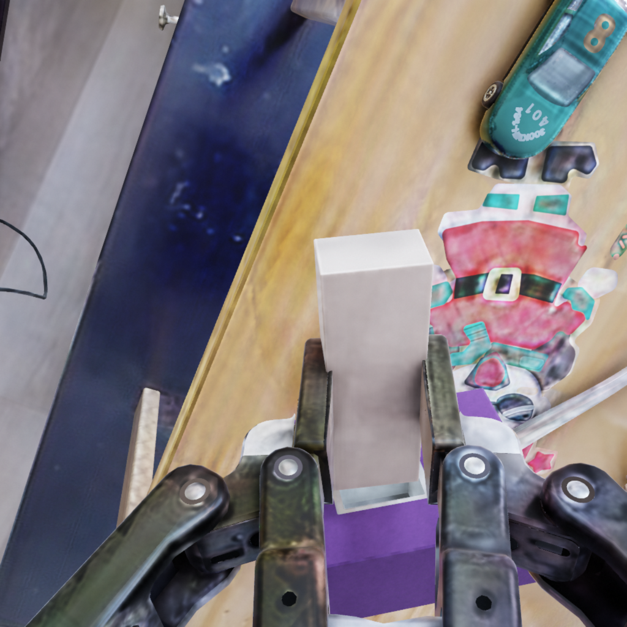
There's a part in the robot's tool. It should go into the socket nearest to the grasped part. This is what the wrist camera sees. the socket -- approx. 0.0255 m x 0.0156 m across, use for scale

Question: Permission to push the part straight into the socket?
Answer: Not yet. Turn the part 5 degrees anticlockwise, as seen from its tail end. Move the part 1.9 mm to the right and 5.9 mm away from the viewer. Then guide it straight in.
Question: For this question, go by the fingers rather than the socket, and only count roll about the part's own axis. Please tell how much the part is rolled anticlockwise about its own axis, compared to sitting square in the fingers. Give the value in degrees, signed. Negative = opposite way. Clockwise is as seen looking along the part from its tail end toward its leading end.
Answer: 8
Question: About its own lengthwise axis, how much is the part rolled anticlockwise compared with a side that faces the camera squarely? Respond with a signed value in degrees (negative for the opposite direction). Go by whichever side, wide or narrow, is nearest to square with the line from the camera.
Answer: 9
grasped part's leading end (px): [372, 465]
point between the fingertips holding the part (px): [375, 361]
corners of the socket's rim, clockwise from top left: [333, 469], [410, 455], [425, 494], [344, 509]
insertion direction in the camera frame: [0.06, 0.79, 0.60]
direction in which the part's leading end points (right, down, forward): [0.06, 0.78, 0.62]
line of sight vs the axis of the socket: 38 degrees
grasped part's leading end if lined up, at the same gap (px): [378, 450]
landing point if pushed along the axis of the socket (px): [372, 496]
